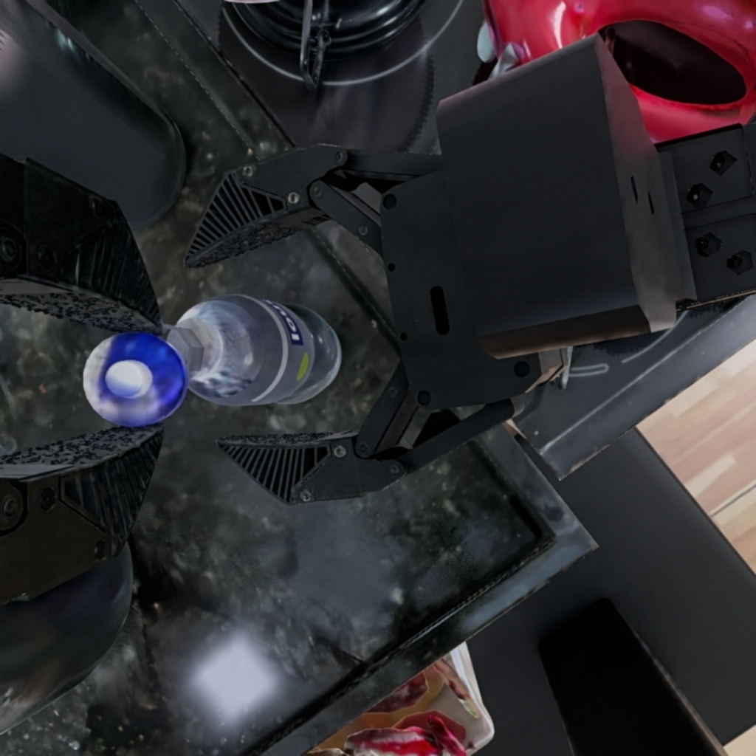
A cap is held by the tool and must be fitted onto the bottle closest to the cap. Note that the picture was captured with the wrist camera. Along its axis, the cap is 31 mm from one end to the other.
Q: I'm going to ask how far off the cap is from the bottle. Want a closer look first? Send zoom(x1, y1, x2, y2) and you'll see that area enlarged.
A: zoom(0, 220, 260, 480)
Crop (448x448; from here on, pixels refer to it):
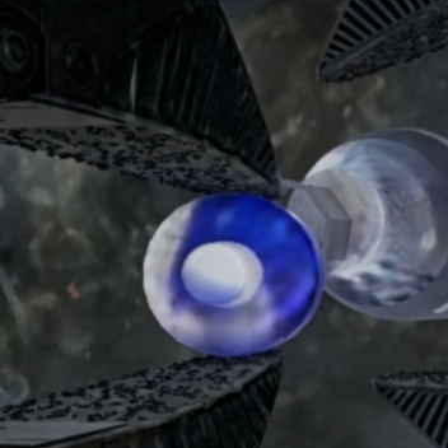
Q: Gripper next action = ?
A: Tilt the cap's rear end 18° to the far side, pivoting on its leading end. Shift the cap 9 mm toward the top of the picture and 8 mm to the far side. Then guide it straight on.
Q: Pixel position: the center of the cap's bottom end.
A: x=244, y=275
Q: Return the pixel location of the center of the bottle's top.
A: x=280, y=231
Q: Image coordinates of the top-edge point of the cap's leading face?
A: x=244, y=197
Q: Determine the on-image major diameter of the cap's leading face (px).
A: 164
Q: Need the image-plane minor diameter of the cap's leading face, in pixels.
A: 154
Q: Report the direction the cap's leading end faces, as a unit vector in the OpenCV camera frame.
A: [-0.21, 0.01, 0.98]
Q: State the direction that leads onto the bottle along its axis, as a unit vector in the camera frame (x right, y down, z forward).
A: [0.10, -0.02, 0.99]
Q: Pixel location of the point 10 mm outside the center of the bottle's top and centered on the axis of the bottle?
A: x=259, y=230
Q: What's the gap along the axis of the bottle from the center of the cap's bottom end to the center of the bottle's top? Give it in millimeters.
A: 33 mm
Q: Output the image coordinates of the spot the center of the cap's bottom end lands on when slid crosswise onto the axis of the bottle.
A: x=204, y=228
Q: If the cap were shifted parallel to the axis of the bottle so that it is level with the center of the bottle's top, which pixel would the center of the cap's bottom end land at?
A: x=315, y=271
